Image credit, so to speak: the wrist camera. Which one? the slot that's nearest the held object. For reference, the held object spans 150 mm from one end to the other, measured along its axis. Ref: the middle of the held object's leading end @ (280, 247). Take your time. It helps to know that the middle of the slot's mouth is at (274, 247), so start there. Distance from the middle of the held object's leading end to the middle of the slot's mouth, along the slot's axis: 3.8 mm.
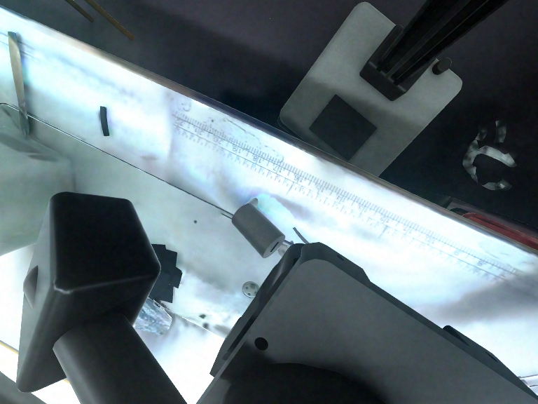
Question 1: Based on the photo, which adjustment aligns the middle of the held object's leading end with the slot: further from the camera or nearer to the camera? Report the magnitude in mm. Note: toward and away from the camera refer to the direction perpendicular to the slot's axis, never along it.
Hard to tell from this view: somewhere between 11 mm nearer and 5 mm further. I'd look again from closer, or from another side.
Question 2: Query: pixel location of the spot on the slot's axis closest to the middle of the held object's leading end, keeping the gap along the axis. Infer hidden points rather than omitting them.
(277, 249)
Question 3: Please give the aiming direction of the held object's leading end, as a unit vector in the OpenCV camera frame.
[-0.66, -0.54, 0.52]
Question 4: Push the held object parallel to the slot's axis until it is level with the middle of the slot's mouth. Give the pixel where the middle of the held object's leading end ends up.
(277, 244)
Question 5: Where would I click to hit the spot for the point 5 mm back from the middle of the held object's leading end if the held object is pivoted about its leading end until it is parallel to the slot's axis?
(283, 251)
